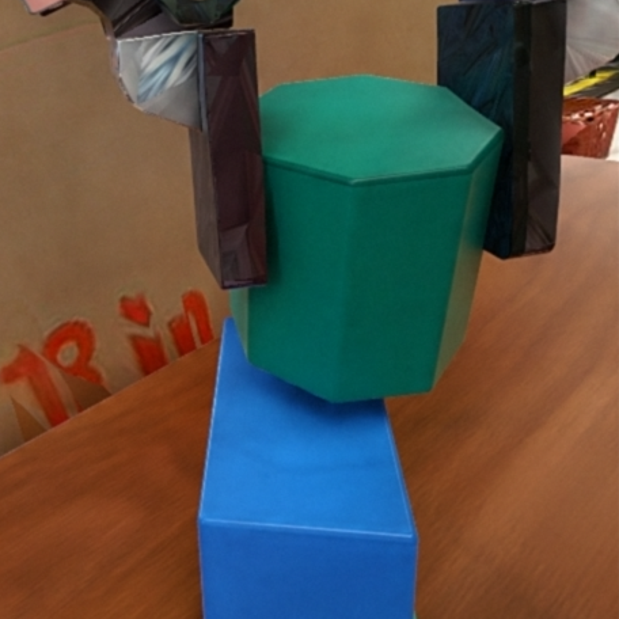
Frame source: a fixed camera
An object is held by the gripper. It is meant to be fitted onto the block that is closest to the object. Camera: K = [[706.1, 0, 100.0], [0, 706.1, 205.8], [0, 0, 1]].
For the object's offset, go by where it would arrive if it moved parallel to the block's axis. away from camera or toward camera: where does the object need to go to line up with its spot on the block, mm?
toward camera, 11.3 mm
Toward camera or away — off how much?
11.3 mm away from the camera.
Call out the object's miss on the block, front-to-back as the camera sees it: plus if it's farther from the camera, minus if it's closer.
+11.3 mm
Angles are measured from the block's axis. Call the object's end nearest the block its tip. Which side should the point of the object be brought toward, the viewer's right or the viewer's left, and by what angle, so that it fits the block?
The viewer's right, 3°
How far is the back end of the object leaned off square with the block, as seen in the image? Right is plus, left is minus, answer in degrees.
3°
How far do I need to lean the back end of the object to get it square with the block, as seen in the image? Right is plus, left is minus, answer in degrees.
-3°
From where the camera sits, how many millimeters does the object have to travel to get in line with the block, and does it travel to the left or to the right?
7.4 mm, to the left
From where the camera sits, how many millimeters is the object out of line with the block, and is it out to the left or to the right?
7.4 mm, to the right
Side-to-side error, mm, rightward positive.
7.4 mm
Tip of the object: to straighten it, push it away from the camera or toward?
Toward
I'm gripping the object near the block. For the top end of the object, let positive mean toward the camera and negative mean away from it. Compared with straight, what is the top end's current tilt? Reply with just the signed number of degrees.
11
